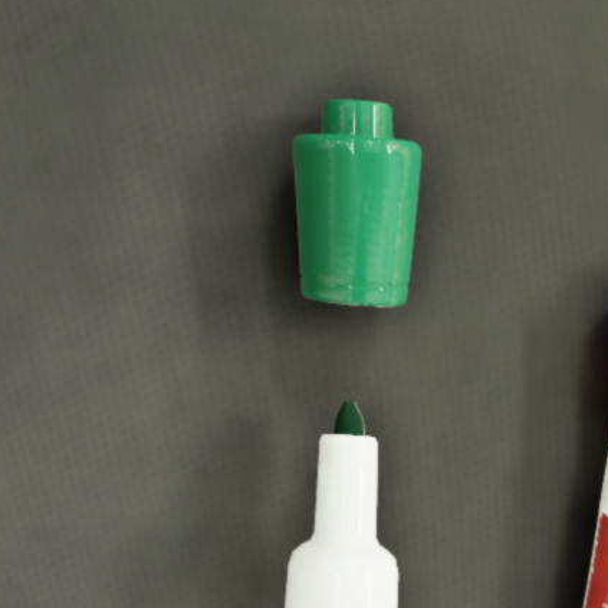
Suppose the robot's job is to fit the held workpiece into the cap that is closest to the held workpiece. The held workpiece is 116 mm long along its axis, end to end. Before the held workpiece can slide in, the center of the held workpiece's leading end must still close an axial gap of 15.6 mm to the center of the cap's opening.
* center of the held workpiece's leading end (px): (349, 402)
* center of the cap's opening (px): (353, 299)
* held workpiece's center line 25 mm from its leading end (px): (343, 565)
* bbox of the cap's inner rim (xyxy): [307, 293, 399, 306]
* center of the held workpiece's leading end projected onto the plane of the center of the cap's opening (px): (354, 300)
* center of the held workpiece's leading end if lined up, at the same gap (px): (349, 399)
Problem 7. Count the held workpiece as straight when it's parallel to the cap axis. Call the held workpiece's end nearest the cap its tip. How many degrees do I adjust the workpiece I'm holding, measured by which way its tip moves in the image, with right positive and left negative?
2.0°
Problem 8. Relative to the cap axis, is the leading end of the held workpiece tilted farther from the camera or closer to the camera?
farther
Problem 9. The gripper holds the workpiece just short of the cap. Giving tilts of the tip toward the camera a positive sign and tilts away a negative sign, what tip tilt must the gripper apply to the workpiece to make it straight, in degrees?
+16.3°
